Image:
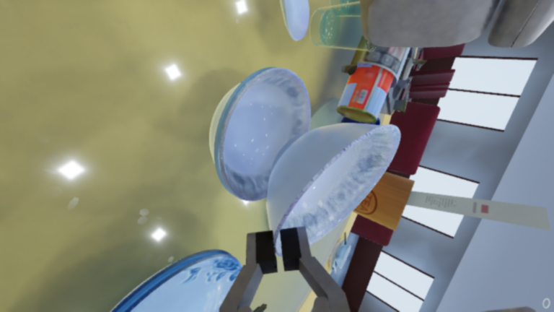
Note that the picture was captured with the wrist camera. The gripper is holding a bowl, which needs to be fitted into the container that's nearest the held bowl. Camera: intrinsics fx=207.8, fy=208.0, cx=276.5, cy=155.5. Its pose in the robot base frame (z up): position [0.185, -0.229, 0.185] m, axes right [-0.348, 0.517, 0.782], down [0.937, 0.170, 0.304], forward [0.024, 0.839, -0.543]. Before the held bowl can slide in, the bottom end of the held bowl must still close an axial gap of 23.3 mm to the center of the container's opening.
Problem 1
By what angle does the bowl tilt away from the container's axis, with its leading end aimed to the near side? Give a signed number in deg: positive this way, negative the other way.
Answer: -5
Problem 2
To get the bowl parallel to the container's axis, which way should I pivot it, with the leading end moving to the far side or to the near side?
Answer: near side
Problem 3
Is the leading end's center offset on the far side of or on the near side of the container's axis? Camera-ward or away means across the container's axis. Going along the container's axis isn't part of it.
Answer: far side
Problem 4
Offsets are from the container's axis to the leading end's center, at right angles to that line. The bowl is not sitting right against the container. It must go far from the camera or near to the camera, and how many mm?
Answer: Near to the camera, by 2.7 mm.
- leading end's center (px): (296, 157)
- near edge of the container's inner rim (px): (229, 121)
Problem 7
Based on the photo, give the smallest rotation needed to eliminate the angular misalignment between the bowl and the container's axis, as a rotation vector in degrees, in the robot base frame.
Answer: [-4, -19, 0]
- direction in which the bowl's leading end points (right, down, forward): [-0.58, -0.59, 0.56]
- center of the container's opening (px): (275, 139)
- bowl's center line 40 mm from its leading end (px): (333, 191)
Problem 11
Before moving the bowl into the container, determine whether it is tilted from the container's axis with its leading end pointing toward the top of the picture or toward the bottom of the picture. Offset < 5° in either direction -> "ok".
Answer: up
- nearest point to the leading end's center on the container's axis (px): (298, 147)
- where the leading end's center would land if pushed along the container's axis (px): (274, 149)
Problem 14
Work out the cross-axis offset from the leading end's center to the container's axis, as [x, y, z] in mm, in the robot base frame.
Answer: [-8.3, -2.9, 0.0]
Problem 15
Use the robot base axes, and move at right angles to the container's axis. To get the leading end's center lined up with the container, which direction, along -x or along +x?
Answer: -x
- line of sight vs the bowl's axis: 60°
